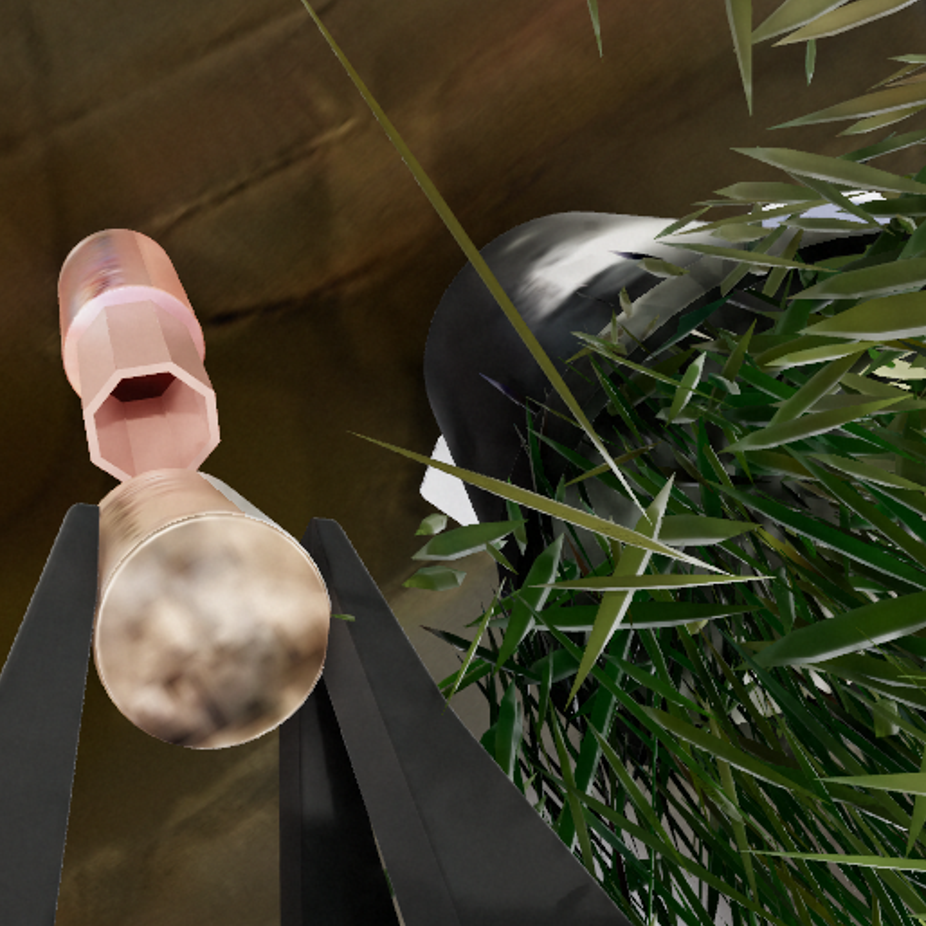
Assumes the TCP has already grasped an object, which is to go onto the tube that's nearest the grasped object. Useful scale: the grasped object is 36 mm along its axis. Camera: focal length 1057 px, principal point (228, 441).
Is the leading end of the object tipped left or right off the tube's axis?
left

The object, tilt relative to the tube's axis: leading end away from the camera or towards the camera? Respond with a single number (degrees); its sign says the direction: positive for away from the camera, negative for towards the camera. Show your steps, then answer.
If it were straight, the object would be seen about 31° from end-on
It's seen about 15° from end-on
Its back end leans 31 - 15 = 16° towards the camera, so its leading end points away from the camera
=> 16

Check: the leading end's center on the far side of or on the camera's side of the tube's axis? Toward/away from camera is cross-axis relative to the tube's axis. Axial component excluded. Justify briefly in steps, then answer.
Leading end at (171, 560), tube at (152, 426)
Gap along the axis ≈ 16.3 mm
Pushed straight on, it lands at (159, 506)
Its miss has a component of 78.9 px away from the camera
Scale that way ≈ 6.0 px/mm
Offset = 78.9 / 6.0 = 13.2 mm
=> far side
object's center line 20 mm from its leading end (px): (193, 595)
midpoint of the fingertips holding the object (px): (197, 540)
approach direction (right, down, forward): [-0.16, -0.40, 0.90]
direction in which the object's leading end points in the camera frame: [-0.19, -0.11, 0.98]
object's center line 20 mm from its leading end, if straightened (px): (189, 642)
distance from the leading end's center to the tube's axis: 13.3 mm
